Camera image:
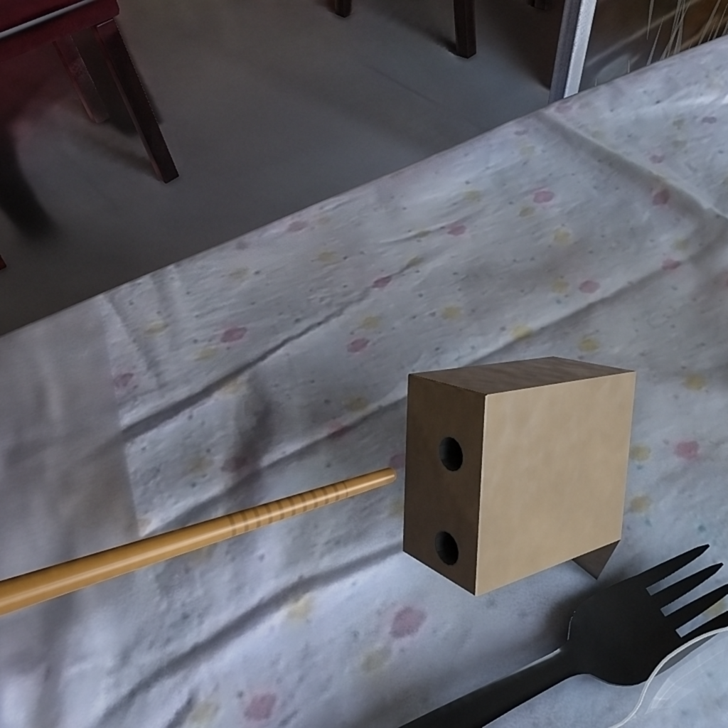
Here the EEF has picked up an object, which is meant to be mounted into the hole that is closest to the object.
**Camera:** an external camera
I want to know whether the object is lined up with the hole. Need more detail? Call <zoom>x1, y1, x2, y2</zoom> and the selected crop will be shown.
<zoom>290, 360, 480, 550</zoom>
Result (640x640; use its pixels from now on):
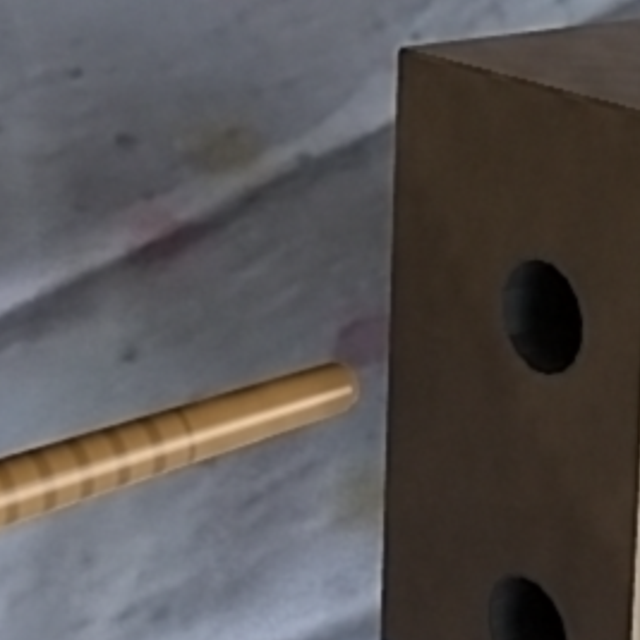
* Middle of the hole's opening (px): [541, 317]
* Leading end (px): [353, 381]
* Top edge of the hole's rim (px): [528, 259]
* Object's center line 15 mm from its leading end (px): [170, 439]
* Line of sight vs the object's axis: 61.0 degrees
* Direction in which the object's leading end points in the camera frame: [0.86, -0.18, 0.48]
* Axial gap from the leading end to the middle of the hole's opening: 14.3 mm
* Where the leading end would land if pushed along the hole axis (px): [505, 346]
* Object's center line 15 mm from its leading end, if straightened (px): [177, 420]
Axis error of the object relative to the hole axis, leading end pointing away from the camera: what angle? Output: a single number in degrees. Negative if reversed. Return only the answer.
-6.5
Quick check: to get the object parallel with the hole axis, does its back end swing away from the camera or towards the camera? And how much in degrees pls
Towards, 6.5 degrees
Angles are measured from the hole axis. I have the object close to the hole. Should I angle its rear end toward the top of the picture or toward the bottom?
Top
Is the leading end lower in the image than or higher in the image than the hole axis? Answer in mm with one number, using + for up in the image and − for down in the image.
-1.5
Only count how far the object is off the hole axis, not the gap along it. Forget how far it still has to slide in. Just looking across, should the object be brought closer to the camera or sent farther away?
closer
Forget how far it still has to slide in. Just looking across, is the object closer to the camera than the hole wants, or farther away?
farther away
